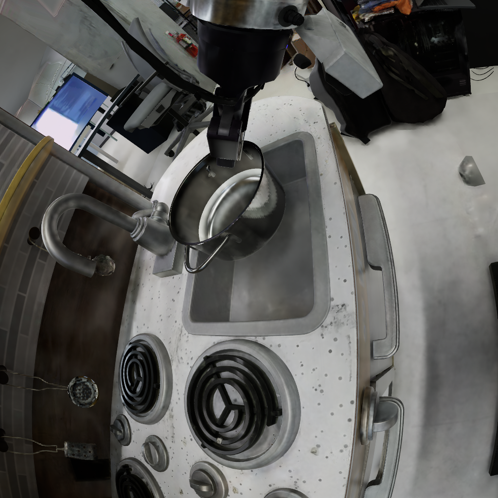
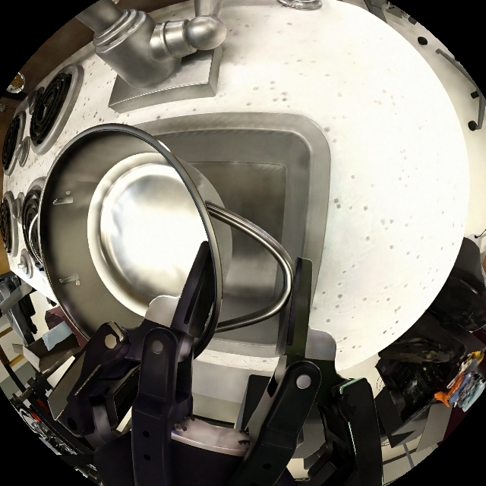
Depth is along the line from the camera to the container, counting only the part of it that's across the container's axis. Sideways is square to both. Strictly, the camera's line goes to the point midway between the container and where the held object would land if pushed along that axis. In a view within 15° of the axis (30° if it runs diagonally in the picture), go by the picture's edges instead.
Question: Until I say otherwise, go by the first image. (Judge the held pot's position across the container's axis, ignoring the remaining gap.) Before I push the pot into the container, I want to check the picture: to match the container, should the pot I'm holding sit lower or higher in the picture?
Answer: lower
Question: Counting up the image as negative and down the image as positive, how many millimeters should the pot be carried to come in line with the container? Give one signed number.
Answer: +5.3 mm
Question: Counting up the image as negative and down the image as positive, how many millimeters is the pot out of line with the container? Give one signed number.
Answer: -5.3 mm
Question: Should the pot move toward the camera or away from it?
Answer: toward
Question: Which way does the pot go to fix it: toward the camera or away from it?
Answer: Toward the camera, 7.4 mm.
